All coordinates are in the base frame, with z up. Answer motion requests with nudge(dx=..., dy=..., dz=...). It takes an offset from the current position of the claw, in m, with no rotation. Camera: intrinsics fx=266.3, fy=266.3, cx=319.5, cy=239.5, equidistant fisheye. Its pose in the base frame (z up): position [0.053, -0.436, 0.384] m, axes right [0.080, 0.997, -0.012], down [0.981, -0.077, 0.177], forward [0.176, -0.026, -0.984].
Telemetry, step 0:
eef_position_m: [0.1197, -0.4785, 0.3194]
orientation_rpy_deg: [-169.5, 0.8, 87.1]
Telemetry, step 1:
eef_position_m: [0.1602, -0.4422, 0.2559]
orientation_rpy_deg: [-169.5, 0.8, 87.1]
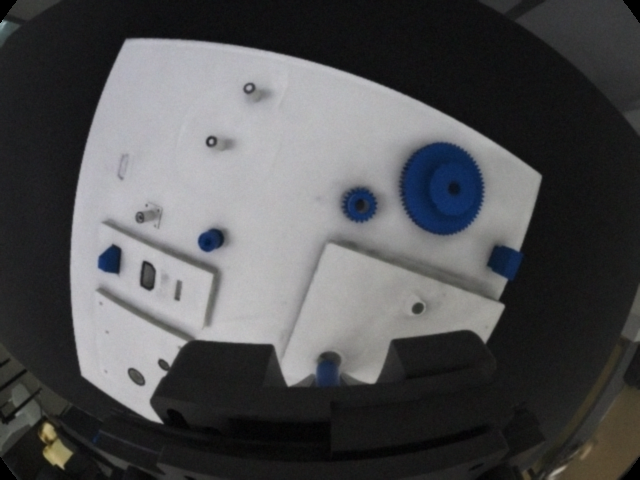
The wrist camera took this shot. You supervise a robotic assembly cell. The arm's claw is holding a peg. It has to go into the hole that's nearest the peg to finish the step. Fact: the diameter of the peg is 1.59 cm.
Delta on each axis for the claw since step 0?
[0.0405, 0.0363, -0.0635]
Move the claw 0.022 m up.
nudge(dx=0.0000, dy=0.0000, dz=0.0220)
